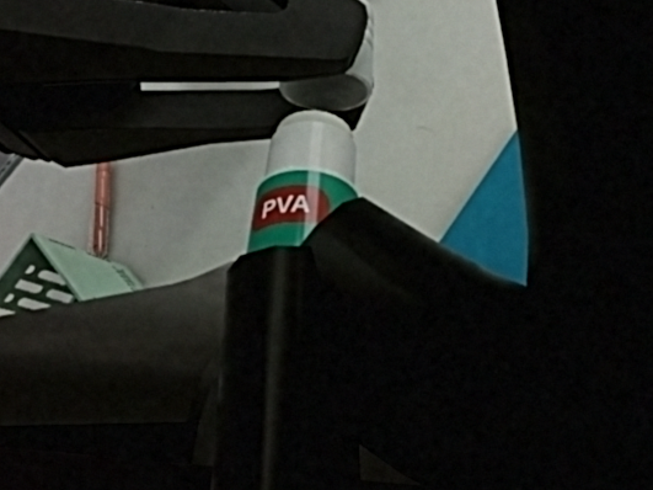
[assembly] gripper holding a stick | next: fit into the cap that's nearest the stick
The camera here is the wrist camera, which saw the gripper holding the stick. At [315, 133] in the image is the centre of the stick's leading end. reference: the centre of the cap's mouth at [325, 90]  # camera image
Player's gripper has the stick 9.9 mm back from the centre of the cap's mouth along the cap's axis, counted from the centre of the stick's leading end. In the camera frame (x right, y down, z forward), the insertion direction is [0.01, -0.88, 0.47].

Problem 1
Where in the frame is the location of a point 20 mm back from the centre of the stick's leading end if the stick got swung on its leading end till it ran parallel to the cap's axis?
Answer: [309, 229]

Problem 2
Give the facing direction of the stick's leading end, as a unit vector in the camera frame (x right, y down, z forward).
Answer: [0.02, -0.74, 0.68]

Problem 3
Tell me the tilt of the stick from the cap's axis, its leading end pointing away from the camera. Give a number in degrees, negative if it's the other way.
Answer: 14

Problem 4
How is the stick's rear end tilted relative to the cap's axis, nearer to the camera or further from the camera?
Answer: Nearer

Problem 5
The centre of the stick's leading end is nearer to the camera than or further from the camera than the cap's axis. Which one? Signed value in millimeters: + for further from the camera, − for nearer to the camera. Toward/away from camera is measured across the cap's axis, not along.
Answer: 0.4

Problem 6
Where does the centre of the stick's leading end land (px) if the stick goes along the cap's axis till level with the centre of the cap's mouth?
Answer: [317, 91]

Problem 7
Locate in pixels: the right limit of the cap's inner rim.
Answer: [368, 93]

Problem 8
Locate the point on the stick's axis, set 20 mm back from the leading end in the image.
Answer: [305, 217]
